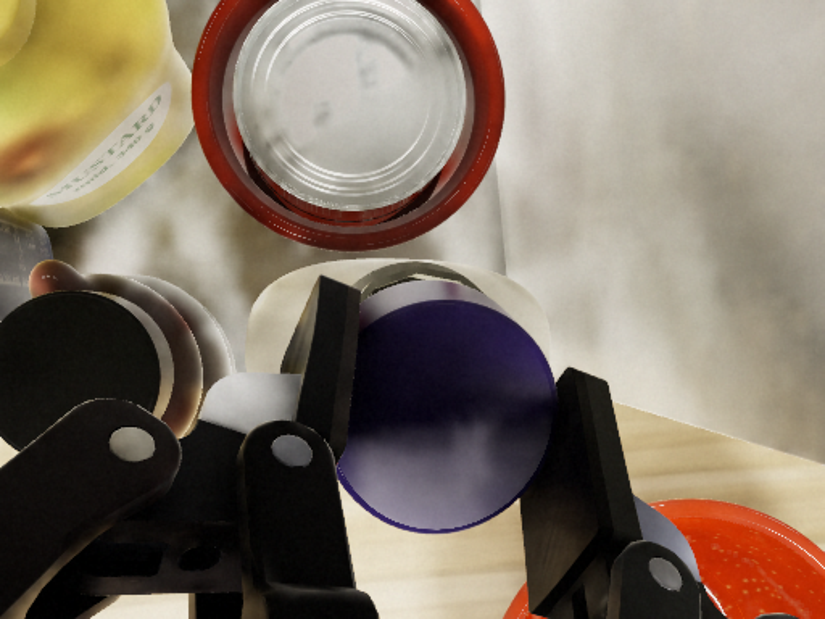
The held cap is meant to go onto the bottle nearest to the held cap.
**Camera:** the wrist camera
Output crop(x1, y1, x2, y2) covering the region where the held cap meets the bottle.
crop(240, 180, 630, 570)
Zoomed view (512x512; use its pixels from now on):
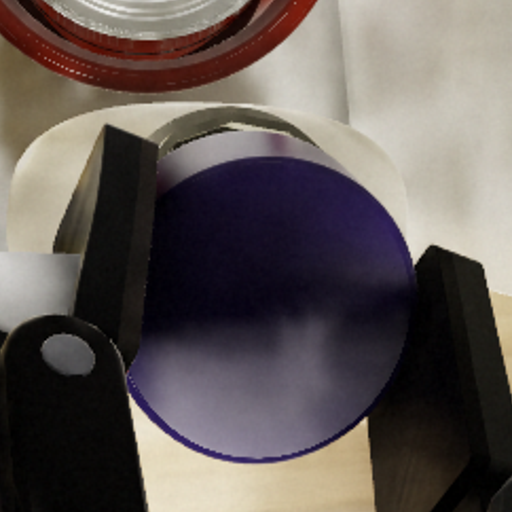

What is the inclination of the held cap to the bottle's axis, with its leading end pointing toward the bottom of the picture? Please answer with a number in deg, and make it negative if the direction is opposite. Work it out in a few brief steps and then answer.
Leading end at [243, 275]
10 mm back along its center line: [256, 297]
If it were straight, that would be at [252, 281]
The difference has a component of 15.8 px toward the bottom of the picture
At about 7.58 px/mm, that's 15.8 / 7.58 = 2.1 mm
Its back end leans asin(2.1 / 10) = 12° that way, so its leading end points toward the top of the picture
So: -12

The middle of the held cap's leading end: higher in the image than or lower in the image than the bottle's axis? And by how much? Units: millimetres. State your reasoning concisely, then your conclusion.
Leading end at [243, 275], bottle at [241, 234]
Gap along the axis ≈ 10.6 mm
Pushed straight on, it lands at [235, 270]
Its miss has a component of 35.6 px toward the bottom of the picture
Scale that way ≈ 6.68 px/mm
Offset = 35.6 / 6.68 = 5.3 mm
So: lower, 5.3 mm

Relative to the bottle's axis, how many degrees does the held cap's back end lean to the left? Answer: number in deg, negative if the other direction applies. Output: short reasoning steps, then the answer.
Leading end at [243, 275]
10 mm back along its center line: [256, 297]
If it were straight, that would be at [252, 281]
The difference has a component of 4.0 px to the right
At about 7.52 px/mm, that's 4.0 / 7.52 = 0.5 mm
Its back end leans asin(0.5 / 10) = 3° that way, so its leading end points to the left
So: -3
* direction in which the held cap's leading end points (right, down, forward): [-0.15, -0.20, 0.97]
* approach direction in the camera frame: [-0.10, 0.01, 0.99]
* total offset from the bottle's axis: 5.4 mm
